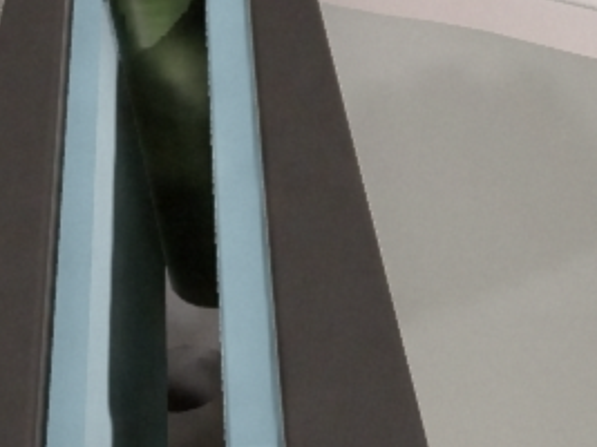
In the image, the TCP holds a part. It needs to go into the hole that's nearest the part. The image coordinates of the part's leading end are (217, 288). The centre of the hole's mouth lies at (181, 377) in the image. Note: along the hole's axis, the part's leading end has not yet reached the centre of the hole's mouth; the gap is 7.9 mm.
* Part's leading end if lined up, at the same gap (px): (167, 309)
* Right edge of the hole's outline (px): (231, 367)

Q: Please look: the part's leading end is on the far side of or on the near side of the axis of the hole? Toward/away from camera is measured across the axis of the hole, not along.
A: Far side

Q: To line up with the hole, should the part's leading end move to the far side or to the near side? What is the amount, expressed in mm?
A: Near side, 1.8 mm
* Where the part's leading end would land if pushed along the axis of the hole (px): (229, 355)

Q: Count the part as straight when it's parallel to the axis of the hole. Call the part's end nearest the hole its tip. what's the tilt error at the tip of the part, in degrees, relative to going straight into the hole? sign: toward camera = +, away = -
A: -9°

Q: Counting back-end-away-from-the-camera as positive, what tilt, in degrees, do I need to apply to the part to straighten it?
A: 9 degrees
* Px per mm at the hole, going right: 10.7
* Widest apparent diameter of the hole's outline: 102 px
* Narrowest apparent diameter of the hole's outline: 65 px

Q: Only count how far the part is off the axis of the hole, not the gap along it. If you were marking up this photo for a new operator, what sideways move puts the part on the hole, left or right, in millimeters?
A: Left, 4.8 mm

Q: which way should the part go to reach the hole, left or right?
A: left
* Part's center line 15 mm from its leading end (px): (194, 160)
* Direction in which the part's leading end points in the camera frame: [0.12, 0.77, 0.62]
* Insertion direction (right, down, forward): [0.14, 0.86, 0.49]
